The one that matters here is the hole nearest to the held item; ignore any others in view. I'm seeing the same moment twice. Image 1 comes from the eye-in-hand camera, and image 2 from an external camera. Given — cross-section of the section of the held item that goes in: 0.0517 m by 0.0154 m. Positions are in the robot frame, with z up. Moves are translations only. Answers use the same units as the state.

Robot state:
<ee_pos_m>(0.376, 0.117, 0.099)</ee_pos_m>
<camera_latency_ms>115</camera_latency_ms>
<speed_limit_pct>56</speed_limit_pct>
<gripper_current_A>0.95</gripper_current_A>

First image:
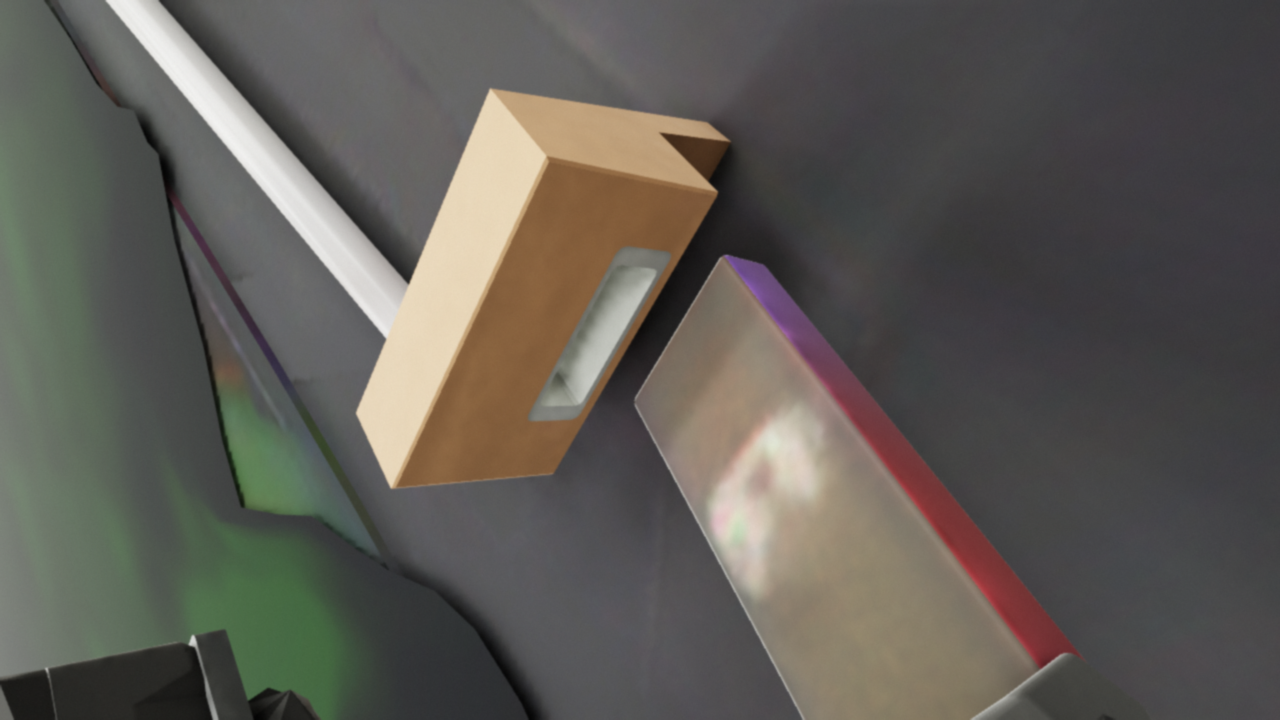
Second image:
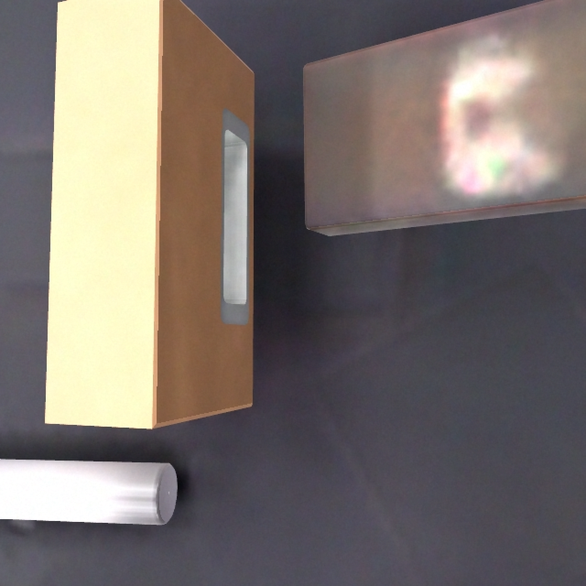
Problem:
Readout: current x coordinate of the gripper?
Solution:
0.376 m
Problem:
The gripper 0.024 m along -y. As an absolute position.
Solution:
(0.376, 0.093, 0.099)
